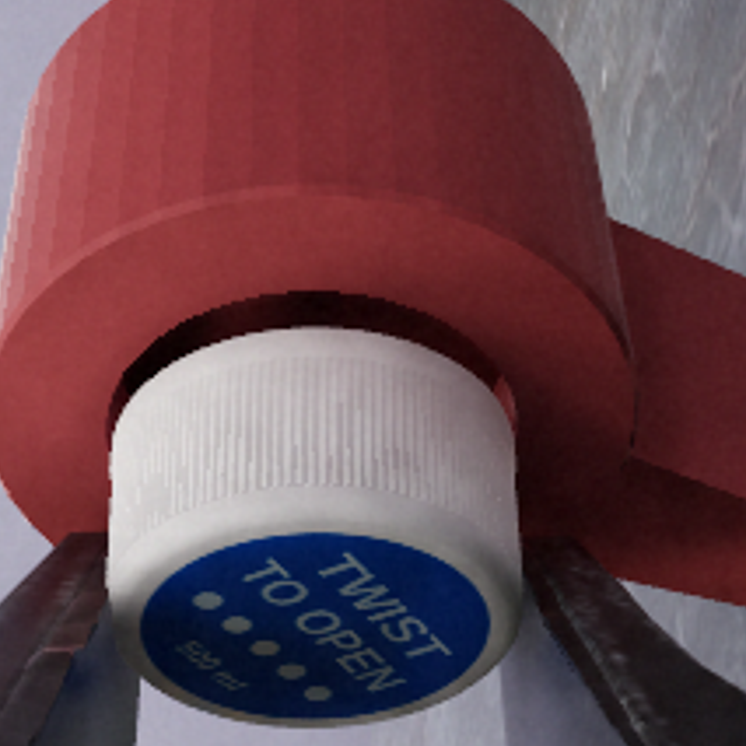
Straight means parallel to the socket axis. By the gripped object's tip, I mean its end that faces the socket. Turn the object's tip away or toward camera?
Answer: away
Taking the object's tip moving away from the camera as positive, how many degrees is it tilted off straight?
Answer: -4°
